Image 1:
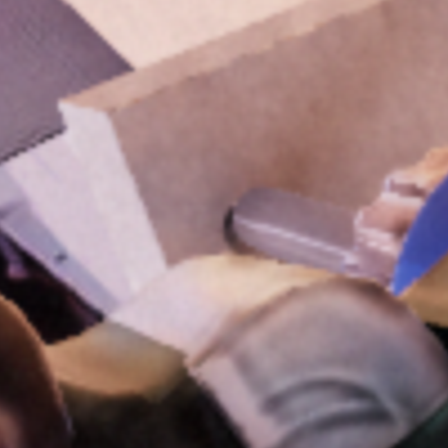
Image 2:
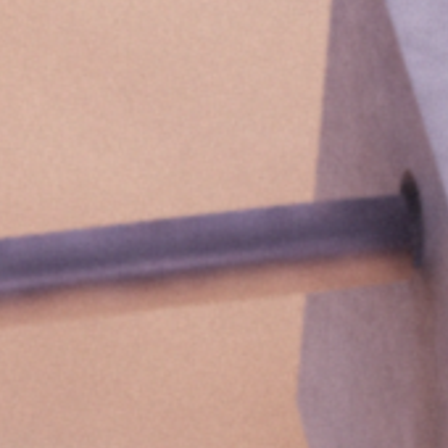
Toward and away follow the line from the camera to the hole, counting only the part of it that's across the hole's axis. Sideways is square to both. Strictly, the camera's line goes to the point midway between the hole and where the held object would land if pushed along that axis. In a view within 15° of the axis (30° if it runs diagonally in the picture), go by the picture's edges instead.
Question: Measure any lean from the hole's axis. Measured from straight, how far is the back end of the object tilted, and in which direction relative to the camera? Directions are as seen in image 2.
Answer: 4.8°, away from the camera

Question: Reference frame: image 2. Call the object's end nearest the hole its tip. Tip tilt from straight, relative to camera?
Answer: 4.8° toward the camera.

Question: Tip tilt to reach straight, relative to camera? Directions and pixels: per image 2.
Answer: 4.8° away from the camera.

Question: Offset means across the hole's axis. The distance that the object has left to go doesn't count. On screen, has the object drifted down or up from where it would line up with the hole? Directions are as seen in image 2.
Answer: Down
